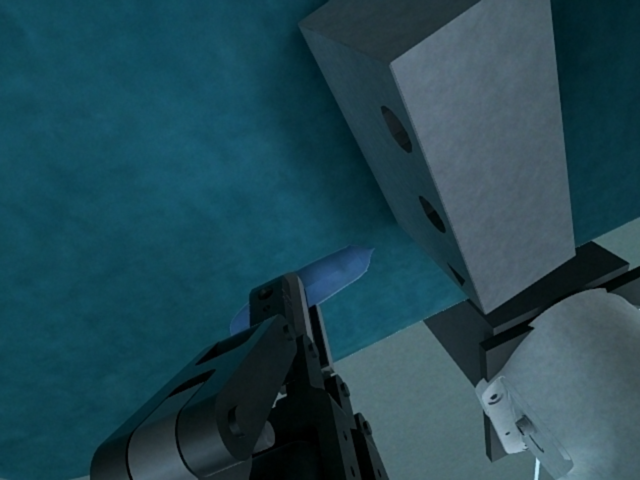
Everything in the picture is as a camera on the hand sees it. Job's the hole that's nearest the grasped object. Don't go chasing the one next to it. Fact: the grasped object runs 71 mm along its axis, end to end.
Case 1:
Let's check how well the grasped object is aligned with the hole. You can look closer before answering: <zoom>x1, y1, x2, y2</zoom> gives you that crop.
<zoom>270, 110, 480, 320</zoom>
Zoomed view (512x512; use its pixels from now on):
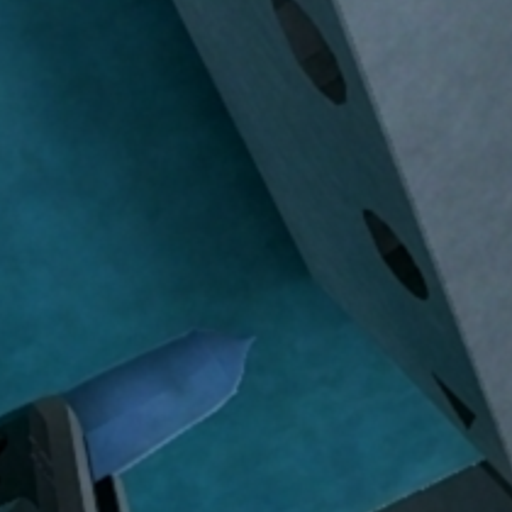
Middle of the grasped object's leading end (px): (257, 335)
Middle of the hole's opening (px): (394, 255)
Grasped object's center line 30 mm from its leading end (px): (108, 422)
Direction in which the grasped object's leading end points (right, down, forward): [0.86, -0.50, 0.02]
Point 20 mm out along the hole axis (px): (295, 321)
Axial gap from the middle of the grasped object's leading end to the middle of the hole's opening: 26 mm
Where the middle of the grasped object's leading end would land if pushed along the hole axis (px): (383, 250)
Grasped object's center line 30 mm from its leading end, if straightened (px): (114, 431)
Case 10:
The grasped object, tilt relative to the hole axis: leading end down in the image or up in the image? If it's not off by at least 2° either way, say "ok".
Down
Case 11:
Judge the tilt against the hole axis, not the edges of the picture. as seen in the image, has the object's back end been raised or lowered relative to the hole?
it's been raised.
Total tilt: 5.0°
